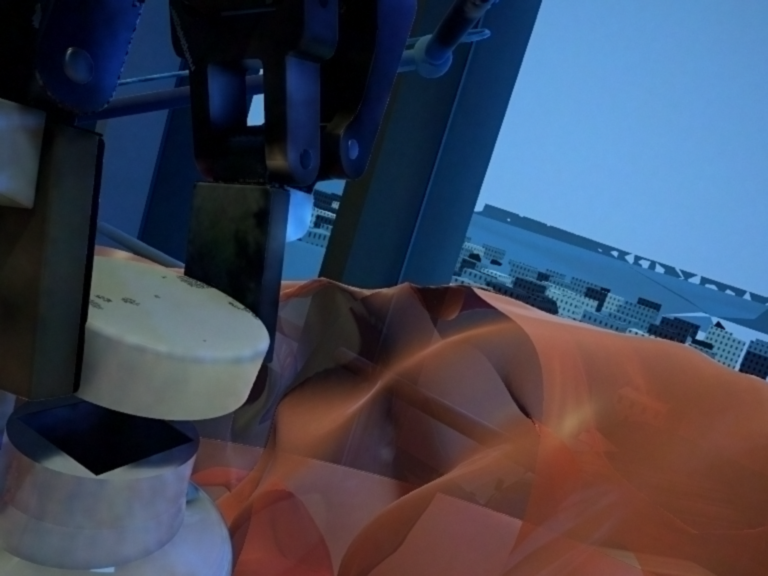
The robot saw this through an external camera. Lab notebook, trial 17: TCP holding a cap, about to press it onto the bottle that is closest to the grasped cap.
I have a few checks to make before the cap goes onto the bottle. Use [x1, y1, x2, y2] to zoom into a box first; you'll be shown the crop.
[0, 140, 420, 560]
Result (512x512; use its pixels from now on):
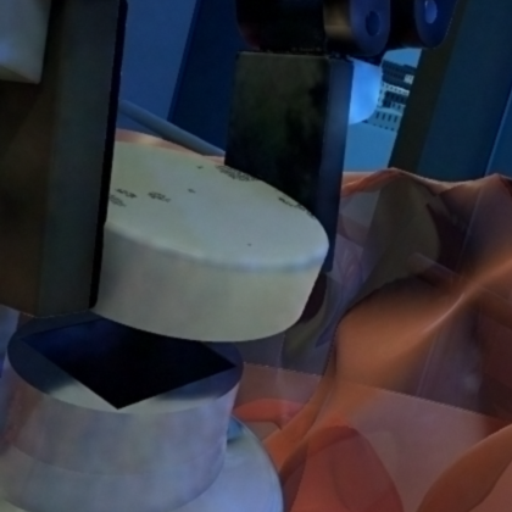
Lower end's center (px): (175, 265)
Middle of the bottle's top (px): (134, 352)
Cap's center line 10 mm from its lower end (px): (198, 204)
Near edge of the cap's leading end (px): (158, 334)
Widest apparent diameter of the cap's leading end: 291 px
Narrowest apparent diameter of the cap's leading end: 120 px
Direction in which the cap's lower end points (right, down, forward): [-0.40, 0.90, 0.18]
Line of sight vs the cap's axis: 65°
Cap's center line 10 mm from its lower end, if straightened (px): (191, 202)
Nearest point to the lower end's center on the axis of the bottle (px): (155, 270)
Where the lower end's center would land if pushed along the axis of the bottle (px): (154, 344)

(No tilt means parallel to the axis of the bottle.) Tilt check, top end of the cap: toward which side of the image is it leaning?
Right

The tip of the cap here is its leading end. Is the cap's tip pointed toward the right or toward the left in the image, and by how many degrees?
Toward the left, 5°

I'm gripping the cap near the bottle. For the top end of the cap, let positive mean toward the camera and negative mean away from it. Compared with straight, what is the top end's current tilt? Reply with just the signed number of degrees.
3

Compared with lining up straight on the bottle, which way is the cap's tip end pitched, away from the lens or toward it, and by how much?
Away from the lens, 3°

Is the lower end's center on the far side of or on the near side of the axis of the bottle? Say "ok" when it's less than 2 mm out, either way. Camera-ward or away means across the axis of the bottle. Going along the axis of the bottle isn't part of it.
Far side

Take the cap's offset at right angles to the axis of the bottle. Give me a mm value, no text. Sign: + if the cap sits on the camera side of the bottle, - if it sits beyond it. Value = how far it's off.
-3
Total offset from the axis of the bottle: 4 mm
